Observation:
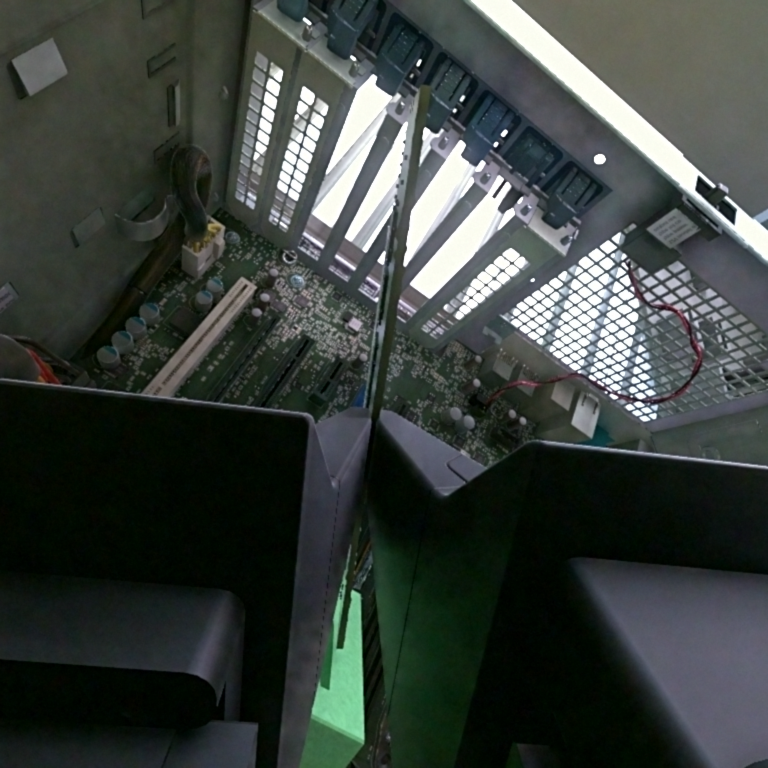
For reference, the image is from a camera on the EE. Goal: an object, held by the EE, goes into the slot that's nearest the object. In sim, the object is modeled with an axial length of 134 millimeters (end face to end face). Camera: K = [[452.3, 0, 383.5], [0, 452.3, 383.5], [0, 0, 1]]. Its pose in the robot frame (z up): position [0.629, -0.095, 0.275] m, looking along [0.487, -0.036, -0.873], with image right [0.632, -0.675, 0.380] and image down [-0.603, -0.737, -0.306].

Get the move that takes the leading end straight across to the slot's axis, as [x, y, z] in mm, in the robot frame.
[-5.6, -0.9, 8.1]
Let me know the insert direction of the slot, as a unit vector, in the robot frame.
[-0.79, -0.22, -0.57]
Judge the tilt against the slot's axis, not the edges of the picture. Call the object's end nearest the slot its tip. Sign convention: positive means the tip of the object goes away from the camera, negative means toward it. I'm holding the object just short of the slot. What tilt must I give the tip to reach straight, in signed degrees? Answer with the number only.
-26
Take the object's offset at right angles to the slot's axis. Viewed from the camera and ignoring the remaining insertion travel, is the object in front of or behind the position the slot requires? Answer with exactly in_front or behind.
behind
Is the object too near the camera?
No
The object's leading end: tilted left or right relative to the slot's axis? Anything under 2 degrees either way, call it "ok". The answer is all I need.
Right
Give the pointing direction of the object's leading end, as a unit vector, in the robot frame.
[-0.41, -0.57, -0.71]
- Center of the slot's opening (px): [327, 640]
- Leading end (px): [343, 600]
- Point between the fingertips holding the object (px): [366, 431]
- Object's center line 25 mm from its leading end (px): [352, 541]
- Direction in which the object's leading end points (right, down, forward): [-0.14, 0.89, 0.44]
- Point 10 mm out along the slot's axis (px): [346, 614]
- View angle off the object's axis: 38 degrees
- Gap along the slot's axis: 7.1 mm
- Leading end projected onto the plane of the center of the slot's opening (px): [330, 618]
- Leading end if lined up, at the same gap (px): [340, 622]
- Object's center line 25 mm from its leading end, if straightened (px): [389, 538]
